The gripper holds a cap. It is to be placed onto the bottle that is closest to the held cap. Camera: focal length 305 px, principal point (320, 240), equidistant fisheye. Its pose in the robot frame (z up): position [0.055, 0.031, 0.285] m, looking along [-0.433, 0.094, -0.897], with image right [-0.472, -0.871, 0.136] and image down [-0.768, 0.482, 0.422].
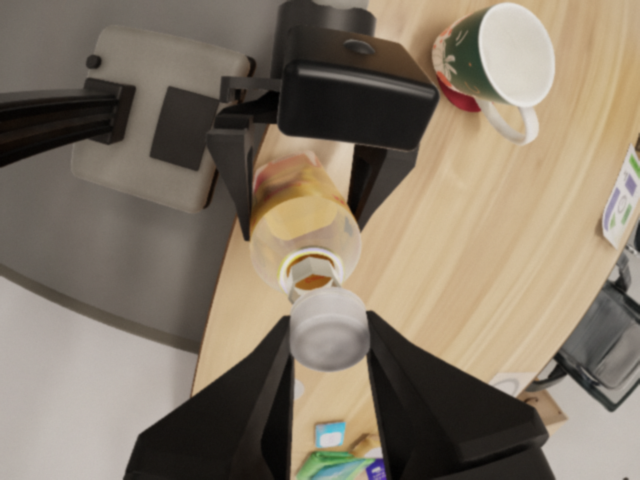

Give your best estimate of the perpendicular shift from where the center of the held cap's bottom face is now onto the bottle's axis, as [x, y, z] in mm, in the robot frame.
[1.2, 2.5, 0.0]
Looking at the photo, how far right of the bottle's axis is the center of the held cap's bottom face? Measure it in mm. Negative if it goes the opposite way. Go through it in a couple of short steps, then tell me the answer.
Leading end at (328, 318), bottle at (315, 294)
Gap along the axis ≈ 16.7 mm
Pushed straight on, it lands at (322, 293)
Its miss has a component of 6.5 px right
Scale that way ≈ 2.33 px/mm
Offset = 6.5 / 2.33 = 2.8 mm
=> 2.8
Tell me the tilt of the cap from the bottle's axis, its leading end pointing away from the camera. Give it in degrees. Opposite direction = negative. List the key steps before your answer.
If it were straight, the cap would be seen about 41° from end-on
It's seen about 40° from end-on
Its back end leans 41 - 40 = 1° toward the camera, so its leading end points away from the camera
=> 1
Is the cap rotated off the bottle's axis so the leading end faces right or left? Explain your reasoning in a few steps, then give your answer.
Leading end at (328, 318)
10 mm back along its center line: (329, 336)
If it were straight, that would be at (332, 335)
The difference has a component of 3.2 px left
At about 2.79 px/mm, that's 3.2 / 2.79 = 1.1 mm
Its back end leans asin(1.1 / 10) = 6° that way, so its leading end points right
=> right
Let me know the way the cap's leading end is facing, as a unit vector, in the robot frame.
[-0.06, -0.10, -0.99]
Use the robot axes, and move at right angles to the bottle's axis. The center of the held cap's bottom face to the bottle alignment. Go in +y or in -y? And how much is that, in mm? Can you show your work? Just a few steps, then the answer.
Move right ≈ -2.8 mm, along [-0.31, -0.95, 0.00]
Move away from the camera ≈ -0.4 mm, along [-0.95, 0.31, 0.00]
y: -2.8 × -0.95 + -0.4 × 0.31 = 2.5 mm
=> +y, 2.5 mm
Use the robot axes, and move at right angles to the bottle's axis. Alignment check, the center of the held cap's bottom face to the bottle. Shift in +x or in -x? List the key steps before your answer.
Move right ≈ -2.8 mm, along [-0.31, -0.95, 0.00]
Move away from the camera ≈ -0.4 mm, along [-0.95, 0.31, 0.00]
x: -2.8 × -0.31 + -0.4 × -0.95 = 1.2 mm
=> +x
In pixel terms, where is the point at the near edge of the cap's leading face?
(321, 287)
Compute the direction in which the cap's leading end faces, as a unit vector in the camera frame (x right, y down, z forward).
[-0.02, -0.42, 0.91]
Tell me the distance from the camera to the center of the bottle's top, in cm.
13.1 cm
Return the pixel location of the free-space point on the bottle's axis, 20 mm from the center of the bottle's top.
(322, 324)
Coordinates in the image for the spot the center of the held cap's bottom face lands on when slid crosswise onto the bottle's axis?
(321, 319)
